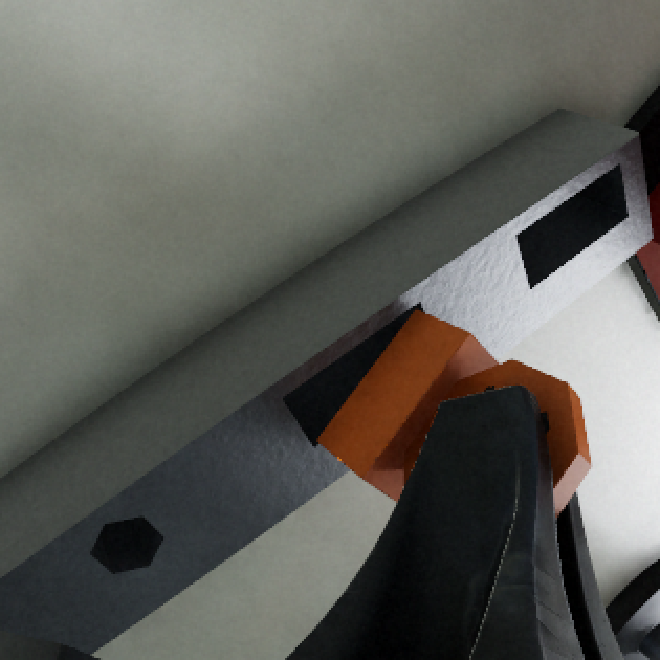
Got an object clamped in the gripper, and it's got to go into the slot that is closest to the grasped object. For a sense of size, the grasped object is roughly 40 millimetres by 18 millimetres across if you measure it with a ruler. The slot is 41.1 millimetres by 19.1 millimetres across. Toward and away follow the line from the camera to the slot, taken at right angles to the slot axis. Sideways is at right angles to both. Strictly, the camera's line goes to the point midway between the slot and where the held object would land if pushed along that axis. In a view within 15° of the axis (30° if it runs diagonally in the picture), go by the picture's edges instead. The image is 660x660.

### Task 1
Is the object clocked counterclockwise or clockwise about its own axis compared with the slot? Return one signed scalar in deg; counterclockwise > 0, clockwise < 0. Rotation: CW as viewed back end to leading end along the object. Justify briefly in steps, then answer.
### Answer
Across its leading end, its midline runs from (339, 457) to (435, 329)
Matched to the slot, that would run from (326, 444) to (445, 343)
So it's rolled about 16° counterclockwise
Final answer: 16
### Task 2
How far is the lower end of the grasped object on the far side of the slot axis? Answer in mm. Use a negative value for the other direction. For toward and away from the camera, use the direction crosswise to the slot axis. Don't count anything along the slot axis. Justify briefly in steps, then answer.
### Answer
Leading end at (387, 392), slot at (366, 375)
Gap along the axis ≈ 4.6 mm
Pushed straight in, it lands at (378, 383)
Its miss has a component of 14.3 px away from the camera
Scale that way ≈ 2.93 px/mm
Offset = 14.3 / 2.93 = 4.9 mm
Final answer: 4.9
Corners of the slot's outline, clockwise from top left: (281, 398), (420, 301), (441, 355), (314, 448)
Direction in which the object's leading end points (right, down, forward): [-0.62, -0.23, 0.75]
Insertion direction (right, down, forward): [-0.59, -0.39, 0.71]
